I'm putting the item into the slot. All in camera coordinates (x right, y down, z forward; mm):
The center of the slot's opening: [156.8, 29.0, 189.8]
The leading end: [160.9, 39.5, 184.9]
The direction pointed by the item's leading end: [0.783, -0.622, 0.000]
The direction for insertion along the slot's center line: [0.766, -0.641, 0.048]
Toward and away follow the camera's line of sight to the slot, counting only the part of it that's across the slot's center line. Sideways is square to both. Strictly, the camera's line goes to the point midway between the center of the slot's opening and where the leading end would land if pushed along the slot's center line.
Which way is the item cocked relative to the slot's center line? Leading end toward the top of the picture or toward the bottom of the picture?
Down
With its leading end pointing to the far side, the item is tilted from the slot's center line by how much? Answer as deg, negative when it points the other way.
-1.4
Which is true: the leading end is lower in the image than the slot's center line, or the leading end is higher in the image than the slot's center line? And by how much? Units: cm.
1.15 cm lower
